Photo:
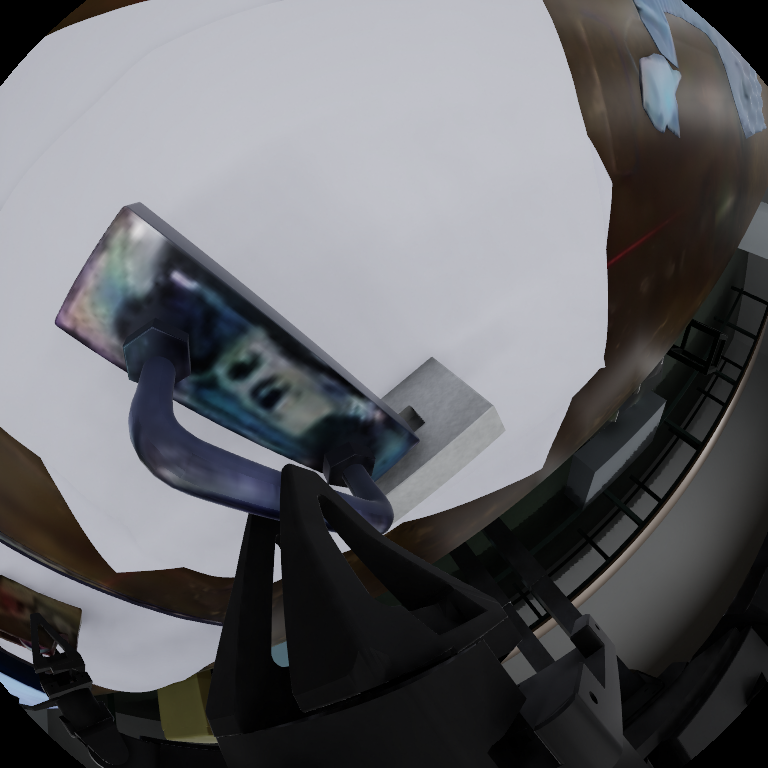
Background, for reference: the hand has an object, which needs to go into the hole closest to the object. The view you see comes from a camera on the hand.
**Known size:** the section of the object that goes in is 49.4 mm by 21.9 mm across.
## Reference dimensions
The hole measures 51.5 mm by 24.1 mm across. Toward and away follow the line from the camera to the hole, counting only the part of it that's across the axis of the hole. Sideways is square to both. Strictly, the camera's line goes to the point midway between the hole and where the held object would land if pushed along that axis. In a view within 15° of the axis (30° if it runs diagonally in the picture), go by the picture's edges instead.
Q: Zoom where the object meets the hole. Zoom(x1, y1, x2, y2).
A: zoom(120, 170, 490, 540)
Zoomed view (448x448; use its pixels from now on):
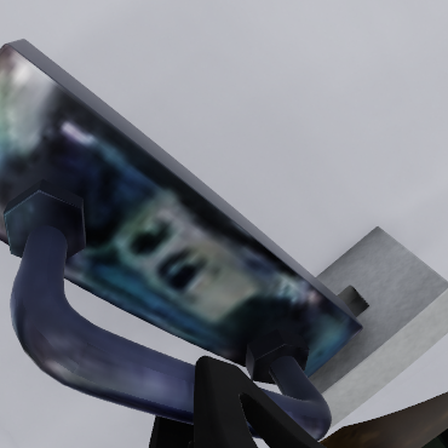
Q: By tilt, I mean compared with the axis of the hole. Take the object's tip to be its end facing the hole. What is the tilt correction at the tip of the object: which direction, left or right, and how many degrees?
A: Left, 9°
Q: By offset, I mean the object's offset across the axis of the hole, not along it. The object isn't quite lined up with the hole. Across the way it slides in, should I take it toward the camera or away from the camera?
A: away
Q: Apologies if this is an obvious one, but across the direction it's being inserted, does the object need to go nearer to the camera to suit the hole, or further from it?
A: further
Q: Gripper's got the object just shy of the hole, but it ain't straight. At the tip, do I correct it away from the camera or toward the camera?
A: Toward
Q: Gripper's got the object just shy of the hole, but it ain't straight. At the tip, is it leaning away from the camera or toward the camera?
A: Away
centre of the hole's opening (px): (325, 323)
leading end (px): (321, 345)
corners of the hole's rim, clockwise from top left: (284, 338), (350, 284), (370, 305), (298, 364)
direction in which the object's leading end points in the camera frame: [0.56, 0.47, 0.69]
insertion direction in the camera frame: [0.51, 0.62, 0.60]
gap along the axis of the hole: 5.3 mm
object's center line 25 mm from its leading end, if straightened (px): (296, 321)
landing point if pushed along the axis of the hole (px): (326, 350)
